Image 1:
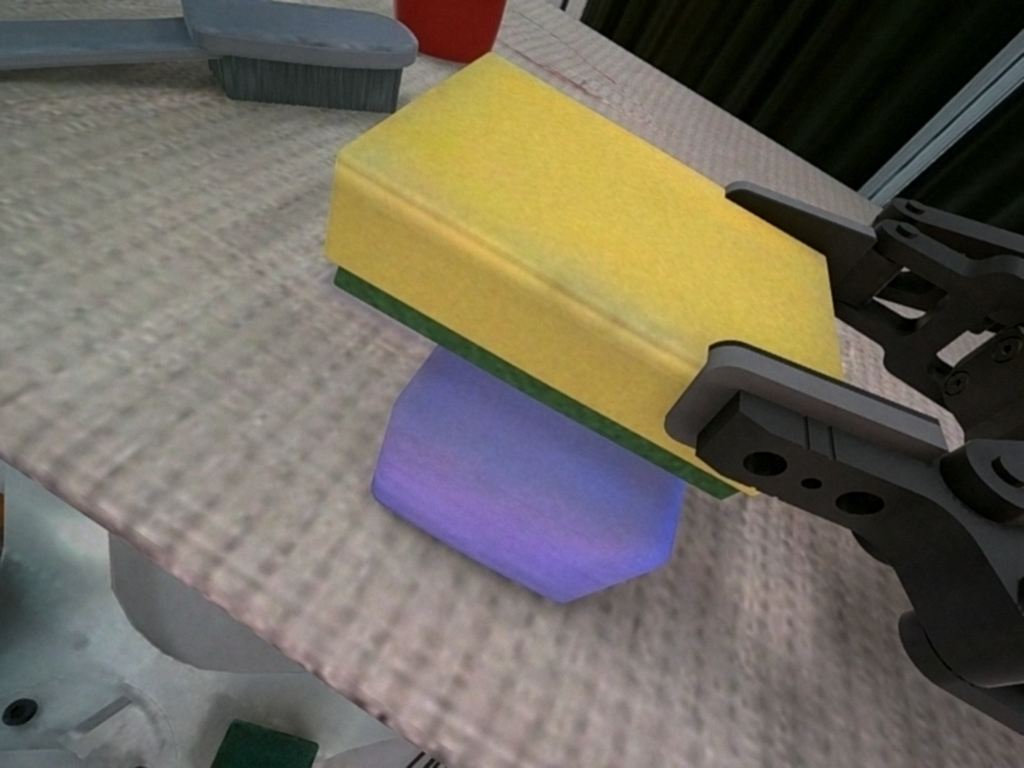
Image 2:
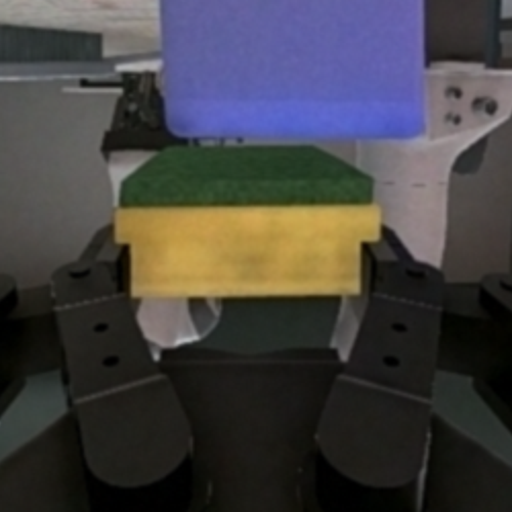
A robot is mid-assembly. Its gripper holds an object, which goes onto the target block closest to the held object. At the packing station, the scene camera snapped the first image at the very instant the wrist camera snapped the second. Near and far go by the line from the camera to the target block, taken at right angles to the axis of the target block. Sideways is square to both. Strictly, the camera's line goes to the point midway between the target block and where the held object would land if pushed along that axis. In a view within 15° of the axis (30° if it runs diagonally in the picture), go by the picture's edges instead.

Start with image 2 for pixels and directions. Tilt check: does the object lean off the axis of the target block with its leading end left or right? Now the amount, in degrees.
left, 1°
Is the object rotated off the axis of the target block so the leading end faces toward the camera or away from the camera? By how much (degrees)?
0°
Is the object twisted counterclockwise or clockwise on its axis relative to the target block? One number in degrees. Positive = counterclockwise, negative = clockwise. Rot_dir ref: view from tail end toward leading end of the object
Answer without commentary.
2
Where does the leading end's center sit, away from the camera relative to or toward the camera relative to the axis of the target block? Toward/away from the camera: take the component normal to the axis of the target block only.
away
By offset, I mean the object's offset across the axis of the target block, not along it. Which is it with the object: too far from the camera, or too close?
Too far from the camera, 10 mm.
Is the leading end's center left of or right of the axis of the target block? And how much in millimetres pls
left, 14 mm
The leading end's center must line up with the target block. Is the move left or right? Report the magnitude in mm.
right, 14 mm
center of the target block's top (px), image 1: (578, 382)
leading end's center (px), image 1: (571, 305)
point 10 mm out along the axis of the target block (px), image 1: (596, 359)
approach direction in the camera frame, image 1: [-0.34, 0.56, 0.75]
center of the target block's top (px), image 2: (283, 131)
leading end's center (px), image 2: (242, 157)
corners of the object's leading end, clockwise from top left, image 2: (116, 181), (165, 146), (314, 144), (378, 178)
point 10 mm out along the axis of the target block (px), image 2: (282, 161)
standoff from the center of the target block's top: 10 mm
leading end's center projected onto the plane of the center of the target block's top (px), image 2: (243, 128)
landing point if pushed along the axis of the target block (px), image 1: (554, 331)
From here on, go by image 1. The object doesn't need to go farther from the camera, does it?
No, it doesn't.
